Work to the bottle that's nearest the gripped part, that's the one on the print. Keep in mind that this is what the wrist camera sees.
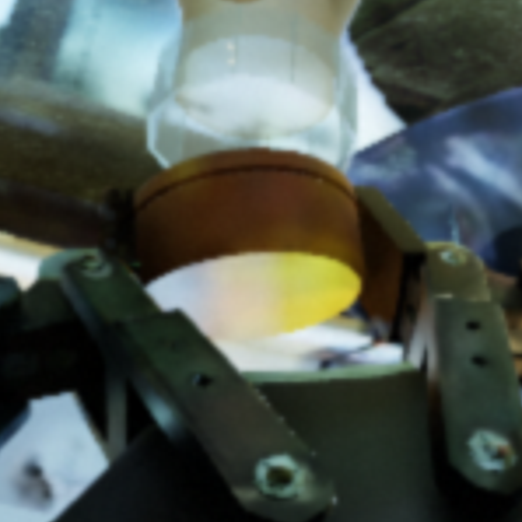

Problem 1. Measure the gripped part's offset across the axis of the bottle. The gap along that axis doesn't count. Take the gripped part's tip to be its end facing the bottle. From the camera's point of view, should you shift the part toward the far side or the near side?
The near side
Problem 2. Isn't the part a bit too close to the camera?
No
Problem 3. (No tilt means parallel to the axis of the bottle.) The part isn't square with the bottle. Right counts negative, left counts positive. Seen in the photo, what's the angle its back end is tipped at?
-10°
